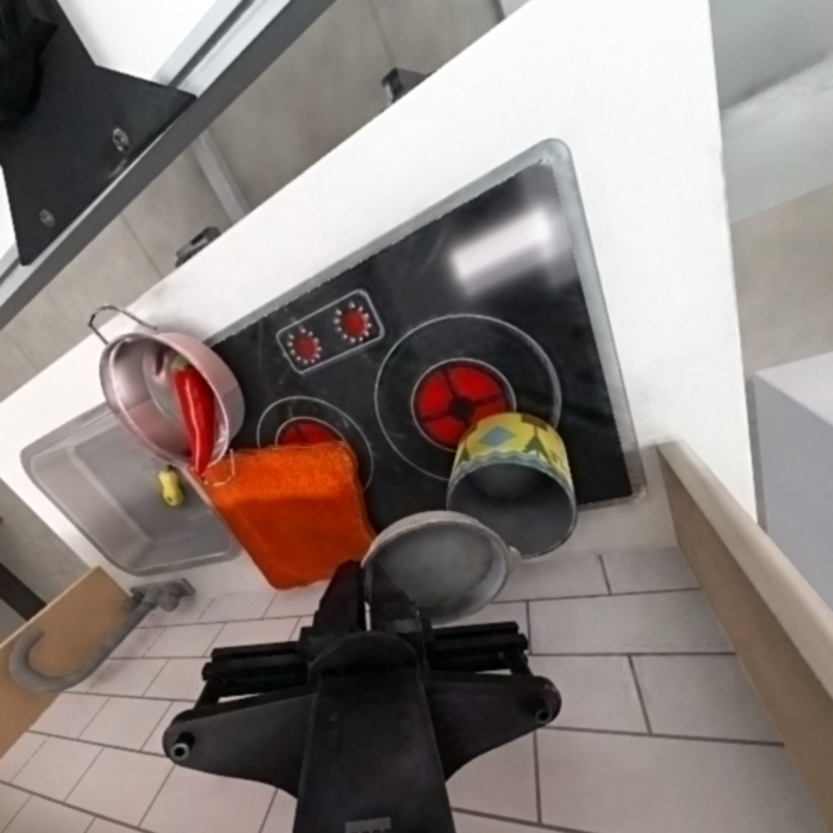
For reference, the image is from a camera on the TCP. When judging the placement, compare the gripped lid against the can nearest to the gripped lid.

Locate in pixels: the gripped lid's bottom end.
(431, 561)

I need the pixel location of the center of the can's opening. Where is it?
(507, 513)

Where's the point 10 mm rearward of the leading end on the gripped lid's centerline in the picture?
(435, 579)

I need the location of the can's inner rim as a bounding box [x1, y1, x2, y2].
[448, 463, 572, 556]

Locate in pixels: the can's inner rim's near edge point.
(517, 464)

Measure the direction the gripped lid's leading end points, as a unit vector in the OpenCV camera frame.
[-0.08, -0.51, 0.86]

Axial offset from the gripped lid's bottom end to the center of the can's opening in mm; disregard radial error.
37.4 mm

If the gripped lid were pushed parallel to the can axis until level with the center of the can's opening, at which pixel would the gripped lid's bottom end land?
(444, 507)

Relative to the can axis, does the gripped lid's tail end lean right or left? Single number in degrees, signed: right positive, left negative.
21

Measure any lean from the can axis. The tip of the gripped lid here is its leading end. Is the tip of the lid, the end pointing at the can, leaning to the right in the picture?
No

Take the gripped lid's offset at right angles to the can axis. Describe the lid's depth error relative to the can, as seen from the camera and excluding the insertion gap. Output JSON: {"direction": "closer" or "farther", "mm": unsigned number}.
{"direction": "farther", "mm": 3.5}

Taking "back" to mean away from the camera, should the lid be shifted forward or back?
forward

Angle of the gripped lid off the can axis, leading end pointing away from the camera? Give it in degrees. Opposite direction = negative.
1
